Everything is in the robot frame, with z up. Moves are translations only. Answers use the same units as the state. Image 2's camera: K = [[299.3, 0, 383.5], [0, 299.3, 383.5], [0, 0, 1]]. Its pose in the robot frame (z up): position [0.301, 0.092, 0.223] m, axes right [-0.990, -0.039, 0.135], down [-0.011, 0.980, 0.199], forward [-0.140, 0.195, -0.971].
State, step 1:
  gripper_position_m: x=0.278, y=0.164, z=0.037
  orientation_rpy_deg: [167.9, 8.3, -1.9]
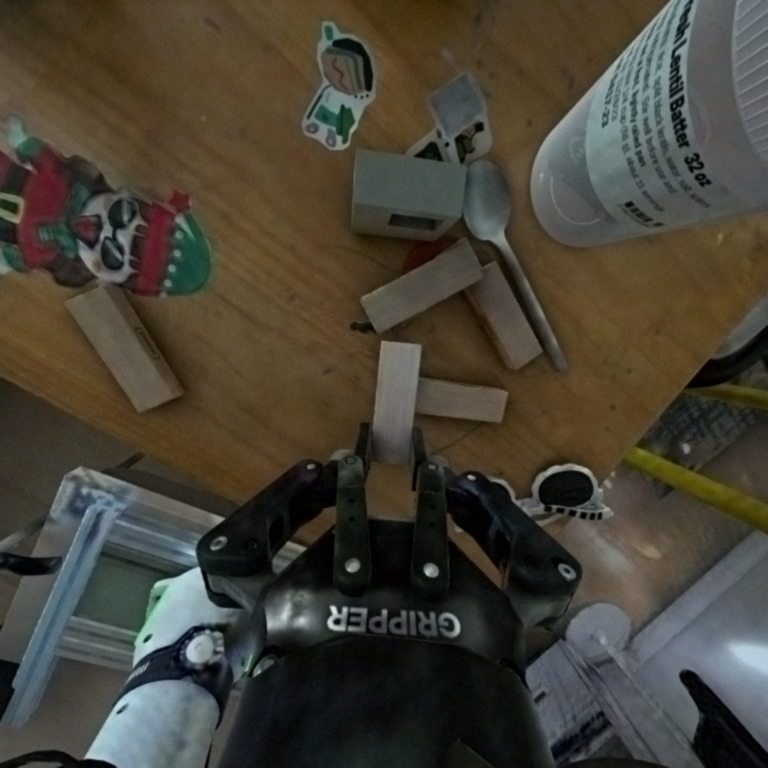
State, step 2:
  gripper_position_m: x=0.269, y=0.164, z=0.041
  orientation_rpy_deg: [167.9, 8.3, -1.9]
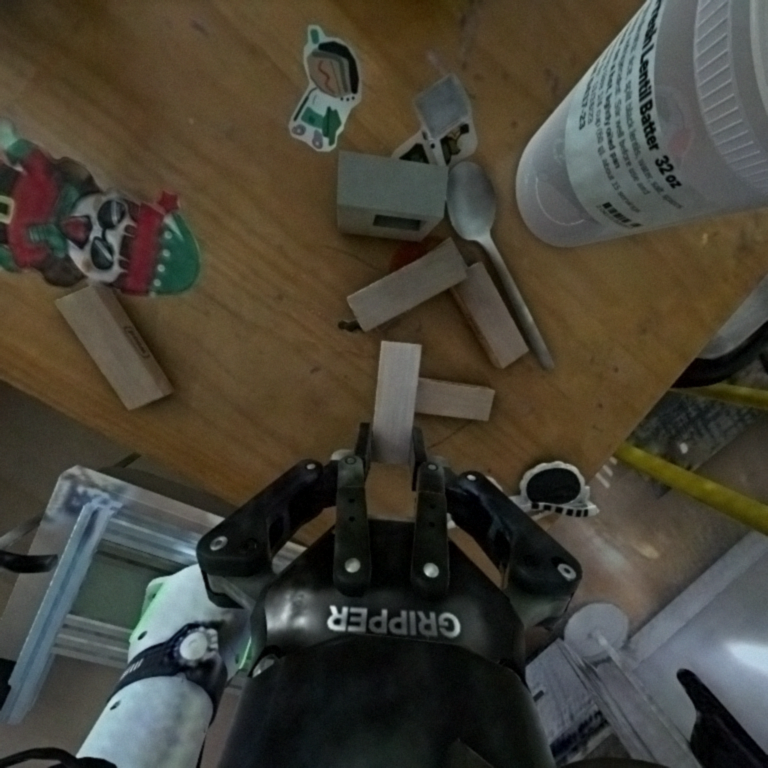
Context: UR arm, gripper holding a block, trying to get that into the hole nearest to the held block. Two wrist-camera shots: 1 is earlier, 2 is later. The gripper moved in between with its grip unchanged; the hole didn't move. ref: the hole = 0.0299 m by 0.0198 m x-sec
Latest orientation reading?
[167.9, 8.3, -1.9]

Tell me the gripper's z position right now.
0.041
